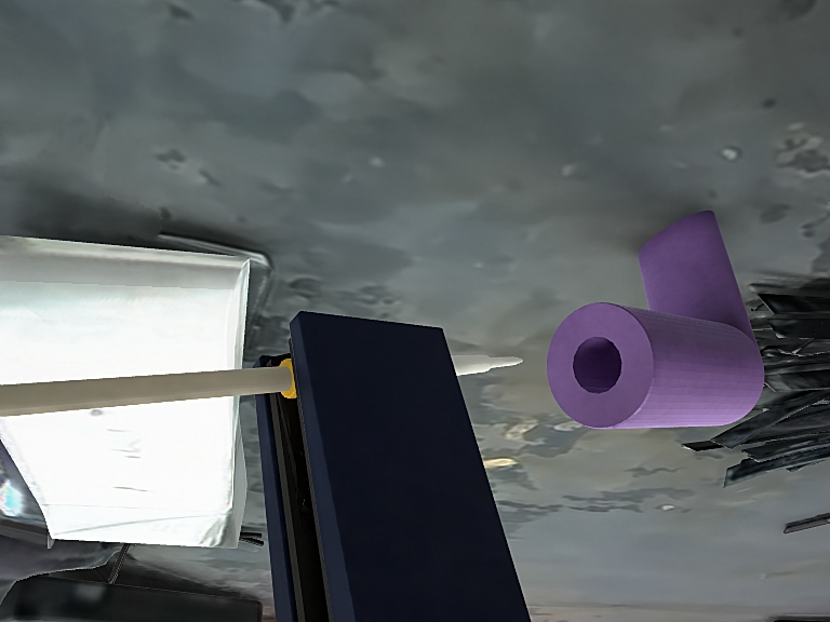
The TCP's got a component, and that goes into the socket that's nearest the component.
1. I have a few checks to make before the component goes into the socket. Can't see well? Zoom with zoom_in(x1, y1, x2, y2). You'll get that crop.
zoom_in(420, 270, 700, 550)
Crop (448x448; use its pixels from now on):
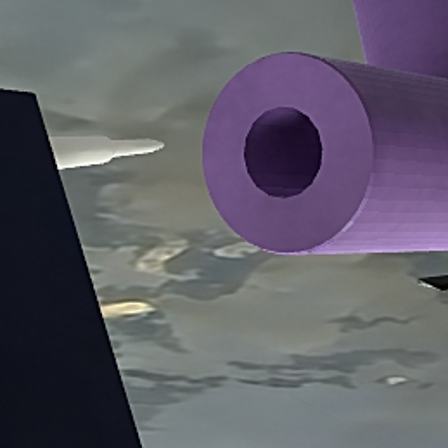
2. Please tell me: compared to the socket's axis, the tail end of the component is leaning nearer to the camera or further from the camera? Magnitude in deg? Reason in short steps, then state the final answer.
If it were straight, the component would be seen about 40° from end-on
It's seen about 43° from end-on
Its tail end leans 43 - 40 = 3° further from the camera, so its leading end points nearer to the camera
=> 3° further
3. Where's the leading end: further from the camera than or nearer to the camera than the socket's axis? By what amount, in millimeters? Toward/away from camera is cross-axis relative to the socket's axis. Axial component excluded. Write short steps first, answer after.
Leading end at [162, 144], socket at [282, 152]
Gap along the axis ≈ 18.3 mm
Pushed straight in, it lands at [250, 151]
Its miss has a component of 31.6 px further from the camera
Scale that way ≈ 6.41 px/mm
Offset = 31.6 / 6.41 = 4.9 mm
=> 4.9 mm further
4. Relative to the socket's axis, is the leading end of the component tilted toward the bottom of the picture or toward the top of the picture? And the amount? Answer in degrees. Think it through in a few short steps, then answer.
Leading end at [162, 144]
10 mm back along its center line: [103, 149]
If it were straight, that would be at [107, 140]
The difference has a component of 8.9 px toward the bottom of the picture
At about 8.54 px/mm, that's 8.9 / 8.54 = 1.0 mm
Its tail end leans asin(1.0 / 10) = 6° that way, so its leading end points toward the top of the picture
=> 6° up
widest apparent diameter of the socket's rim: 91 px
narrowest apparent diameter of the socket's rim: 77 px
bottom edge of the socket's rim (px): [279, 198]
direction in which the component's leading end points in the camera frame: [0.78, -0.01, 0.63]
